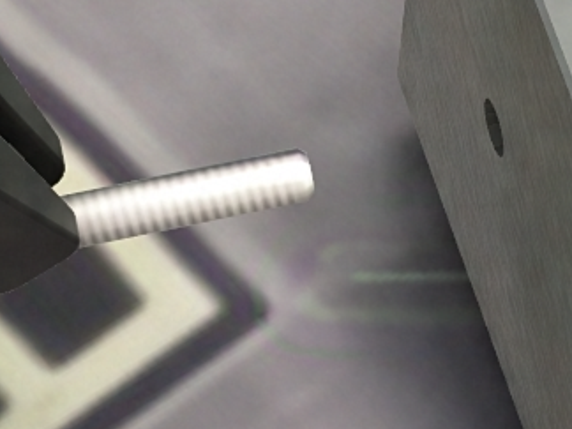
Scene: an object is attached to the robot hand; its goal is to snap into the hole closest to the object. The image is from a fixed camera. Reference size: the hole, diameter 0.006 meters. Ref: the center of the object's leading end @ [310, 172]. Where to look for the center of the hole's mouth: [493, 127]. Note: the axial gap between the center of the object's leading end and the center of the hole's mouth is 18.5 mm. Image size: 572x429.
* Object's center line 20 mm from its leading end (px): [114, 212]
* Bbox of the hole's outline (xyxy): [484, 97, 503, 157]
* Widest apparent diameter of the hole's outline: 61 px
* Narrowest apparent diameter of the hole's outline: 13 px
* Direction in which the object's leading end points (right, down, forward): [0.98, -0.20, 0.02]
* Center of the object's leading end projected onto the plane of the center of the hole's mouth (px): [486, 128]
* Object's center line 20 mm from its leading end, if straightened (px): [117, 221]

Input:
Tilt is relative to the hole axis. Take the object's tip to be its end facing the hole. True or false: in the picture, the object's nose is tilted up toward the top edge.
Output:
False

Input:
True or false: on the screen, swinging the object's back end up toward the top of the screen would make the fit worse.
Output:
True

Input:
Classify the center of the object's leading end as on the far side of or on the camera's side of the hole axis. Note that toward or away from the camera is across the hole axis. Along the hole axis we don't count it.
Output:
Far side

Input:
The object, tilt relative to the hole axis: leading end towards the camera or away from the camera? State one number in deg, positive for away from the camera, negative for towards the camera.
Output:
-7.4

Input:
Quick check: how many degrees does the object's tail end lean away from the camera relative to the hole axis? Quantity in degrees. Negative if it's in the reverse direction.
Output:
7.4
